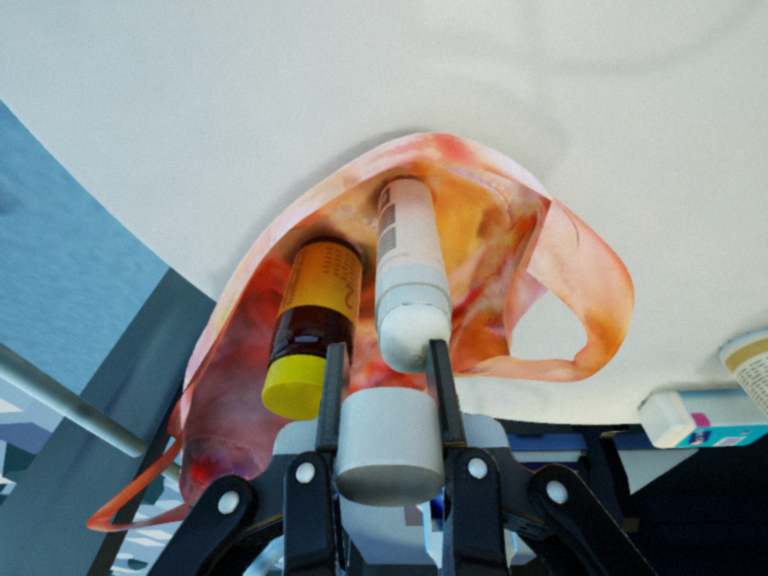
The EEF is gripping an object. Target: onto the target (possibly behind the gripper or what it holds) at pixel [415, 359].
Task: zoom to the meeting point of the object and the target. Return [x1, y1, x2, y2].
[310, 260, 560, 510]
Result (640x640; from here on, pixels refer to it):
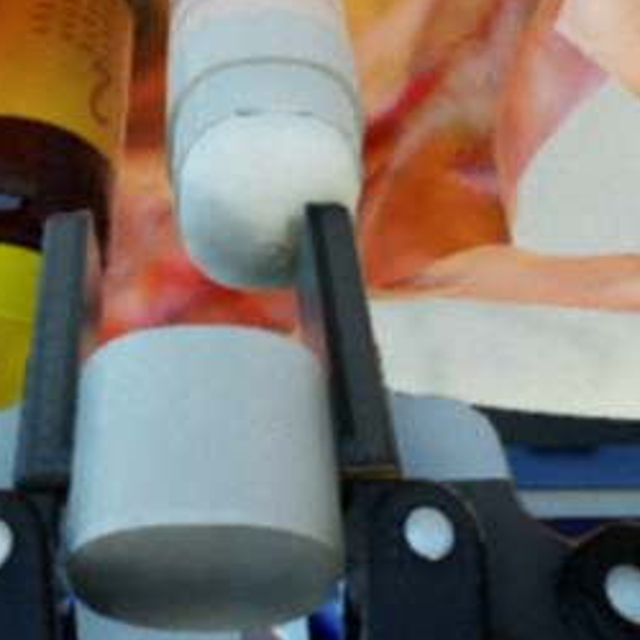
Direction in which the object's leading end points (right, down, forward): [0.00, -0.71, 0.70]
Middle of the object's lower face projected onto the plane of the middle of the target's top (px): (203, 262)
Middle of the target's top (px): (269, 254)
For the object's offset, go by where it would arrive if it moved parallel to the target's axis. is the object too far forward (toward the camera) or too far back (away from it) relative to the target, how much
too far back, 1.8 mm
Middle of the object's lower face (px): (203, 407)
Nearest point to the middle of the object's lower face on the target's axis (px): (278, 400)
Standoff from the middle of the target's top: 22.1 mm
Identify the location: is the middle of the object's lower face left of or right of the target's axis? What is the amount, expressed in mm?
9.8 mm left
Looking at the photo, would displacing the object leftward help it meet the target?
No
